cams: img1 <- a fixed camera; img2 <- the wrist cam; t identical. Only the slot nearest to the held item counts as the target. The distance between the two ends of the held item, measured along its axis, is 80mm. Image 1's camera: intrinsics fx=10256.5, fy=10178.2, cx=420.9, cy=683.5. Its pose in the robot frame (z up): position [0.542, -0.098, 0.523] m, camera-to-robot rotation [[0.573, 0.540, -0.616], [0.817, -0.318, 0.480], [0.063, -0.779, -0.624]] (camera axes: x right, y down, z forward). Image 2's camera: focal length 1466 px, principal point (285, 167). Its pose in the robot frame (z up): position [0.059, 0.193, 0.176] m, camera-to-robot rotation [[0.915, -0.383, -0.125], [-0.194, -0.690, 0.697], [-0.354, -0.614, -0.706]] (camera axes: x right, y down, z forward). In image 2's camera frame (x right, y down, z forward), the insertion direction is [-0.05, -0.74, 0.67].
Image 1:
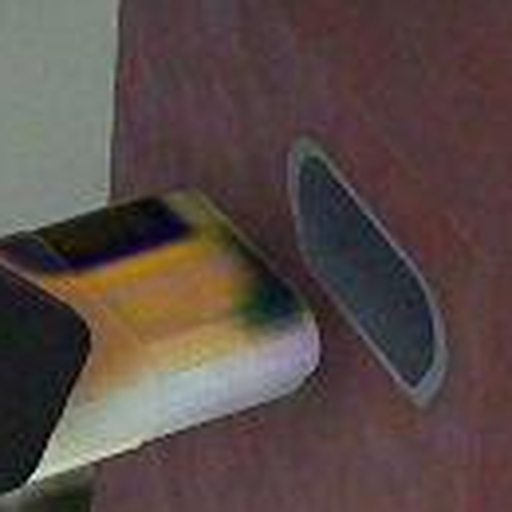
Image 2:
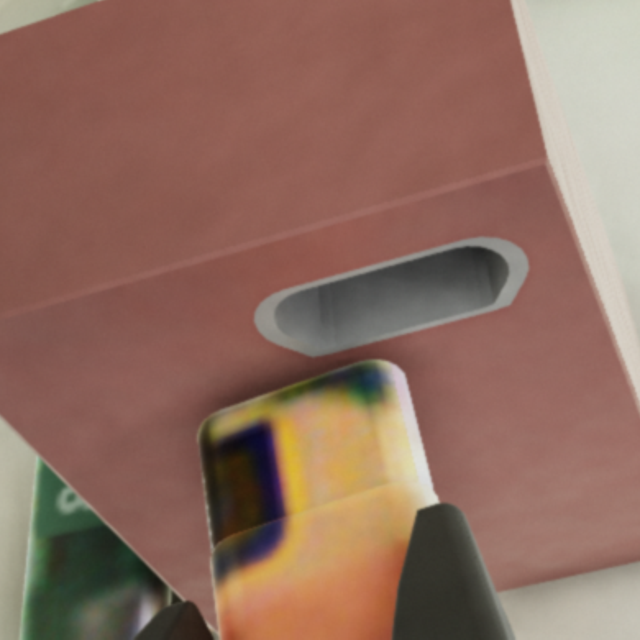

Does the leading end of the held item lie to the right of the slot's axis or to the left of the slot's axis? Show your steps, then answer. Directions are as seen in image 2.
Leading end at (302, 405), slot at (392, 299)
Gap along the axis ≈ 2.9 mm
Pushed straight in, it lands at (300, 381)
Its miss has a component of 99.6 px to the left
Scale that way ≈ 10.02 px/mm
Offset = 99.6 / 10.02 = 9.9 mm
Final answer: Left
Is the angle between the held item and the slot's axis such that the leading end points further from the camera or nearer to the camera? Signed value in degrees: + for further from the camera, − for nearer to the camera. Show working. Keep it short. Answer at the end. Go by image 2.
If it were straight, the held item would be seen about 57° from end-on
It's seen about 56° from end-on
Its rear end leans 57 - 56 = 1° nearer to the camera, so its leading end points further from the camera
Final answer: 1
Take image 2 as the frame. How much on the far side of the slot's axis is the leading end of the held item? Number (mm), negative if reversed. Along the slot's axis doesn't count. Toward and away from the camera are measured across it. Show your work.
Image 2: leading end at (302, 405), slot at (392, 299)
Image 1: leading end at (249, 284), slot at (365, 272)
Let g be the gap along the axis, d the offset away from image 2's camera, and s the offset to the right in image 2
s ≈ -9.9 mm
In image 2 it looks 9.5 mm out along the axis: 0.8 g + 0.6 d + 0.03 s = 9.5
In image 1 it looks -1.2 mm across the axis (down is positive): 0.56 d + 0.83 s = -1.2
Solving: g = 2.8 mm, d = 12.5 mm
Final answer: 12.5
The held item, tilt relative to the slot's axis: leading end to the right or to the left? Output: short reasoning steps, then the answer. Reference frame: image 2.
Leading end at (302, 405)
20 mm back along its center line: (335, 584)
If it were straight, that would be at (315, 588)
The difference has a component of 20.4 px to the right
At about 10.8 px/mm, that's 20.4 / 10.8 = 1.9 mm
Its rear end leans asin(1.9 / 20) = 5° that way, so its leading end points to the left
Final answer: Left
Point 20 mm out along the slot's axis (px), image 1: (125, 330)
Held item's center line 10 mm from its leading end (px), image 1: (137, 321)
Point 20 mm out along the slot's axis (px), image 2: (416, 482)
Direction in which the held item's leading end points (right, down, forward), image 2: [-0.15, -0.72, 0.68]
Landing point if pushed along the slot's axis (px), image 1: (283, 276)
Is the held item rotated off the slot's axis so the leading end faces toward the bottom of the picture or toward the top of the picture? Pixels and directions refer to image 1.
Up
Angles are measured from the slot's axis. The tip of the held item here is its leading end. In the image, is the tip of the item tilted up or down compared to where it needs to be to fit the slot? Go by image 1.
up
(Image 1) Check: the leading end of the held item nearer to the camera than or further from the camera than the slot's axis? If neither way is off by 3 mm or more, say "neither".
Further
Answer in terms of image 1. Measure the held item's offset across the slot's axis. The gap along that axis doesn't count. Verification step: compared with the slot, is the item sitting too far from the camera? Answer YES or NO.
YES
